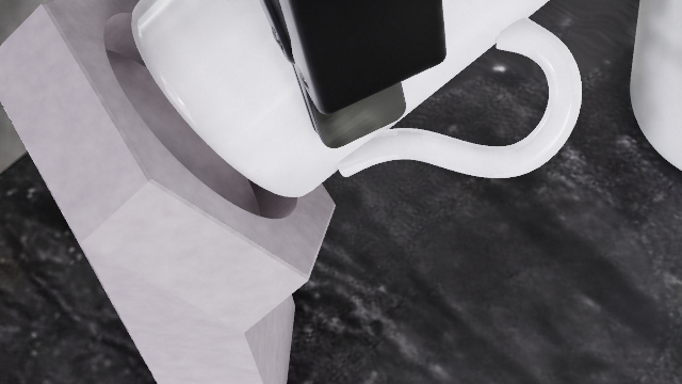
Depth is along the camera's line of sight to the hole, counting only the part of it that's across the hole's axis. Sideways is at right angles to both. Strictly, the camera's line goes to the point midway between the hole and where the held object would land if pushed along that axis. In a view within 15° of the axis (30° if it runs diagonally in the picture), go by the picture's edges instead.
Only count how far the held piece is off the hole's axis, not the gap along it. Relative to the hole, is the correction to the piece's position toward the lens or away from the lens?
Toward the lens
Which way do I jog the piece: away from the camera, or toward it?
toward
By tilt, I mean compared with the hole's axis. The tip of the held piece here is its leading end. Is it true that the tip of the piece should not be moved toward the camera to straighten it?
Yes
